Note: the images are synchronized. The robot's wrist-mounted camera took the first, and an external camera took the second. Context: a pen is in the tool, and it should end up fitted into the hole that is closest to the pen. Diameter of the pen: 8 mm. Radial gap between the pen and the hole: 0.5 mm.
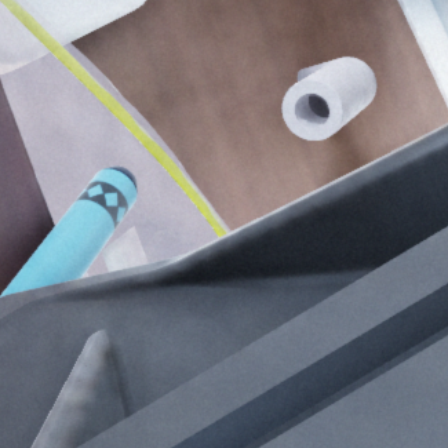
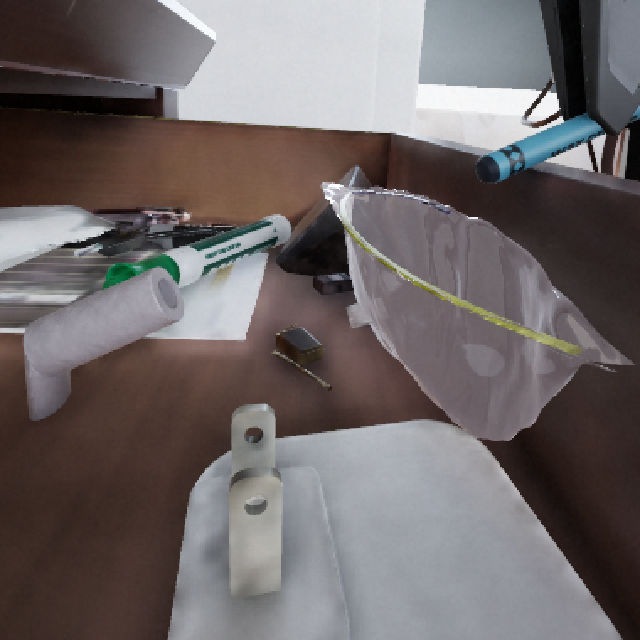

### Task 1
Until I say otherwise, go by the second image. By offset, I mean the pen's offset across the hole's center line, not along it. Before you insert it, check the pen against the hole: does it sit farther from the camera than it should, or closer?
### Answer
Closer

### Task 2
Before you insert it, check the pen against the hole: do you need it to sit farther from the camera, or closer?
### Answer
Farther

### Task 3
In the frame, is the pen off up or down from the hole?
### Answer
down

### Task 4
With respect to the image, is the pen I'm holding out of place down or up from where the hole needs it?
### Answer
down

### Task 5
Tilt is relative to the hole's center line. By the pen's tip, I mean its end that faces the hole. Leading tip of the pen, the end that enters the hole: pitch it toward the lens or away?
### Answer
Away

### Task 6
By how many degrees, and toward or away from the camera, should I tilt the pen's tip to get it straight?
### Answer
18.8 degrees, away from the camera.

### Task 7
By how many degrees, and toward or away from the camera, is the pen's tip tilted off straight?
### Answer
18.8 degrees, toward the camera.
